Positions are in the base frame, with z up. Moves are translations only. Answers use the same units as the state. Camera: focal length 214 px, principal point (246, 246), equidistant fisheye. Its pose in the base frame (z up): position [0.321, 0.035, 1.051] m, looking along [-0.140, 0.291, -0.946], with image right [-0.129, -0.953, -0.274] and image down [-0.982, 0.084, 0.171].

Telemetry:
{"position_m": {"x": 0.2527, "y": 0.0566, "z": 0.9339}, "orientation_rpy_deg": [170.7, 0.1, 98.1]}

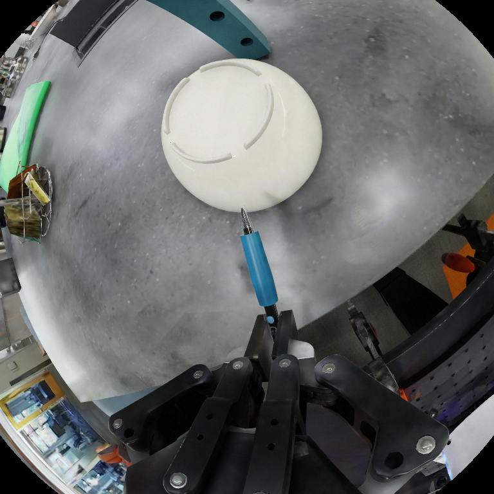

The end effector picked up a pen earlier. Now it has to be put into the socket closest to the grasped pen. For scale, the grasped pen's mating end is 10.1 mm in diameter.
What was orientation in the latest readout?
[170.7, 0.1, 98.1]

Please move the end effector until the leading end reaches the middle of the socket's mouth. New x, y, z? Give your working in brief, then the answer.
Now at {"x": 0.2527, "y": 0.0566, "z": 0.9339}
Move by {"x": 0.1423, "y": -0.0014, "z": 0.0026}
x: 0.2527 + 0.1423 = 0.3950
y: 0.0566 - 0.0014 = 0.0552
z: 0.9339 + 0.0026 = 0.9365
=> {"x": 0.3950, "y": 0.0552, "z": 0.9365}
